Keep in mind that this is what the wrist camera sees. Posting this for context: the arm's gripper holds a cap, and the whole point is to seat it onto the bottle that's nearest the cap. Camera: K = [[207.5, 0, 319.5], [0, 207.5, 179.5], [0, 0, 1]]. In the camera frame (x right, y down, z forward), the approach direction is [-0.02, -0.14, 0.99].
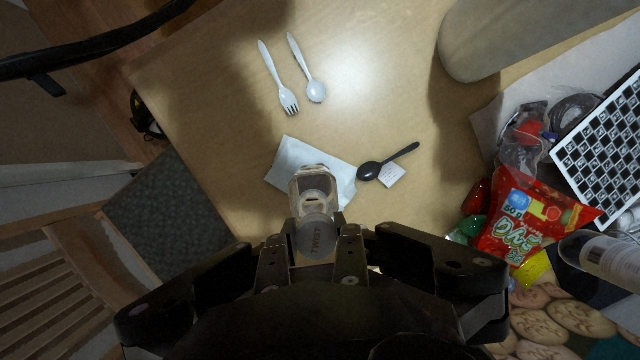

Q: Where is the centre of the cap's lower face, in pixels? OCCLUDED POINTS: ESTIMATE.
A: (316, 231)
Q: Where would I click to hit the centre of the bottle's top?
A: (312, 210)
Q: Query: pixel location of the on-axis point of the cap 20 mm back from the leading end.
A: (316, 240)
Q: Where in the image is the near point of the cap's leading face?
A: (317, 211)
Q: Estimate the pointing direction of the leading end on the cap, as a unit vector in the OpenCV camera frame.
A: [-0.01, -0.07, 1.00]
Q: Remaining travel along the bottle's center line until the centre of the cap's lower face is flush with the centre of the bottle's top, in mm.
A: Unclear from this far: about 22 to 42 mm. A closer look would settle it.
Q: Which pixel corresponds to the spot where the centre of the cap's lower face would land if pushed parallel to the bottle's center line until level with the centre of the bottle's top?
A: (316, 220)
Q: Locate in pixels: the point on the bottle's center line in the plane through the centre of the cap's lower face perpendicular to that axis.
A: (311, 219)
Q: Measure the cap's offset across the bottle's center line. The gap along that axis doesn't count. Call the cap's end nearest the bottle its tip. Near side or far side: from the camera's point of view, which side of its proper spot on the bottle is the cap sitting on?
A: Far side
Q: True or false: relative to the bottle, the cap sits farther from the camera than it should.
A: True
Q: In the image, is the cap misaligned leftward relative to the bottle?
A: No
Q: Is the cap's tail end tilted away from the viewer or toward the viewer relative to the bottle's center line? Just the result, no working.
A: toward
